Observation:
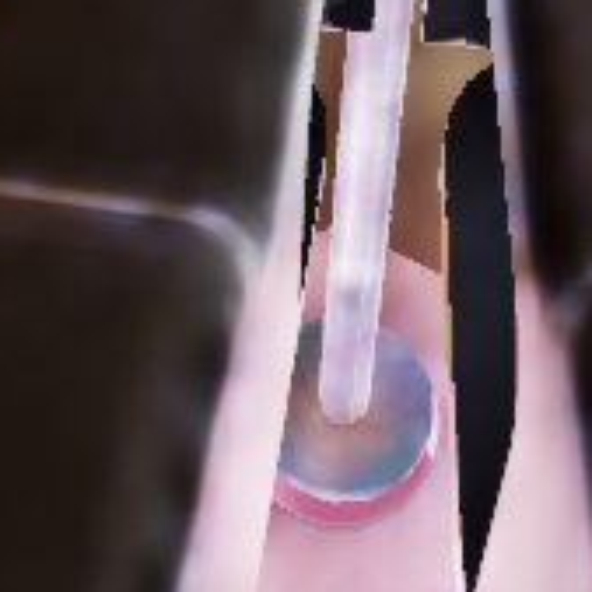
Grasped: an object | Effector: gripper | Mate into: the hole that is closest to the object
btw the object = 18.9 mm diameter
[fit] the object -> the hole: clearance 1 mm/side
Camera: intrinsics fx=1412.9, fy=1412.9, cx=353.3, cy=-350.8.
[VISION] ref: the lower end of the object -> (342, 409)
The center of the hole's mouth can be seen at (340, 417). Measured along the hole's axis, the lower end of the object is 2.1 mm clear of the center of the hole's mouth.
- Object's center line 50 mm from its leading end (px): (371, 96)
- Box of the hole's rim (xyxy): [242, 321, 438, 524]
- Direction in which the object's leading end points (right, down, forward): [-0.05, 0.83, 0.55]
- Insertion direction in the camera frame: [0.01, 0.79, 0.61]
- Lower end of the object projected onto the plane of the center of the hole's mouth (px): (343, 418)

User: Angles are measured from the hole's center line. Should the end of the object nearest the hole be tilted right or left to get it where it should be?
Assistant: right

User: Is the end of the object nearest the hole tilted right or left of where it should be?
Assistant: left

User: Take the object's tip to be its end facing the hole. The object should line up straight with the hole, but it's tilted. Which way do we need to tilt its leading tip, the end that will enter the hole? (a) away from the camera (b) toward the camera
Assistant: a
